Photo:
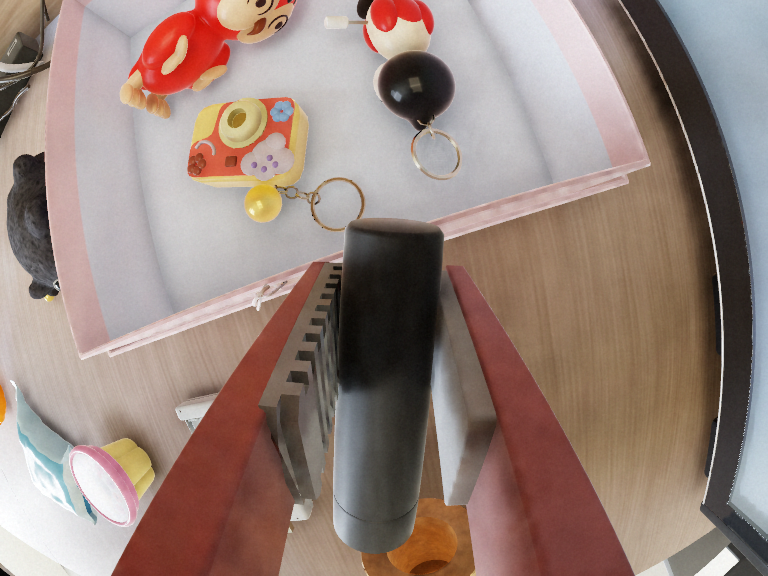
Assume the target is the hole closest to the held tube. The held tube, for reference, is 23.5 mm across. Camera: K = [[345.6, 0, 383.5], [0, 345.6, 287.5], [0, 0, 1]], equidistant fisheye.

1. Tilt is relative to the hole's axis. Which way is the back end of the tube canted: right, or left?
It's canted right.
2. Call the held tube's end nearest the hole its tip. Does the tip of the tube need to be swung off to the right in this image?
Yes.
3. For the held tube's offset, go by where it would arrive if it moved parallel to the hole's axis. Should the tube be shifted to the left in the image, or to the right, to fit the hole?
It should be shifted to the right.
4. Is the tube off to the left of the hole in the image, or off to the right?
It's off to the left.
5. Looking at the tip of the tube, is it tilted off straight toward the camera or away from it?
Away
